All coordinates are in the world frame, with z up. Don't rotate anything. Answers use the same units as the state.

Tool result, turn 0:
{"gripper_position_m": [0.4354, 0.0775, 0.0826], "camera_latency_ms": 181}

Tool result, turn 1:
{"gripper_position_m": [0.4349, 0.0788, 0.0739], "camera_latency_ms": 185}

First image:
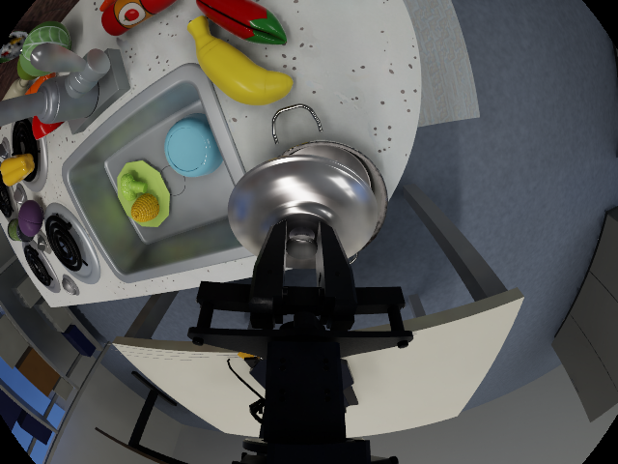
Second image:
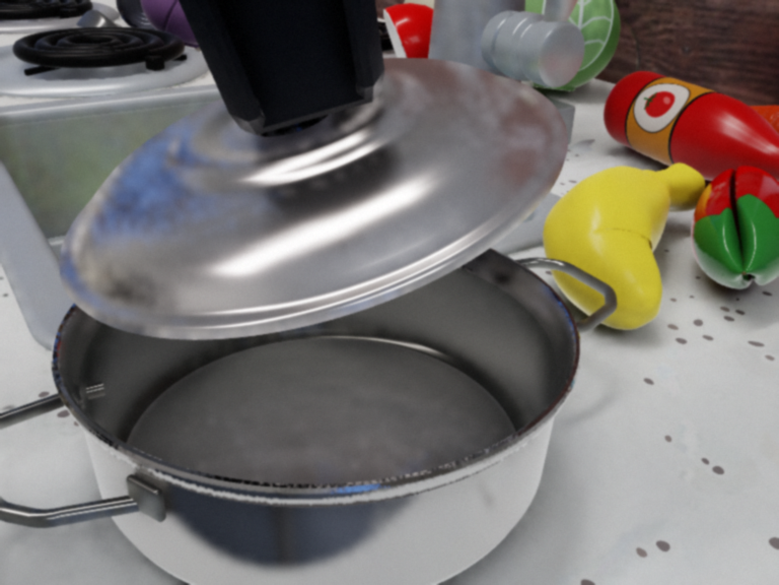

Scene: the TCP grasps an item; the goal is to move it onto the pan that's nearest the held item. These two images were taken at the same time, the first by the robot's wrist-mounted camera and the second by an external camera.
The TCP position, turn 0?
[0.4354, 0.0775, 0.0826]
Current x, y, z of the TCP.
[0.4349, 0.0788, 0.0739]
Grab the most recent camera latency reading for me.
185 ms
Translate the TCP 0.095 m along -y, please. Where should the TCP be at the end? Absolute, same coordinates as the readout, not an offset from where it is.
[0.4349, -0.0162, 0.0739]
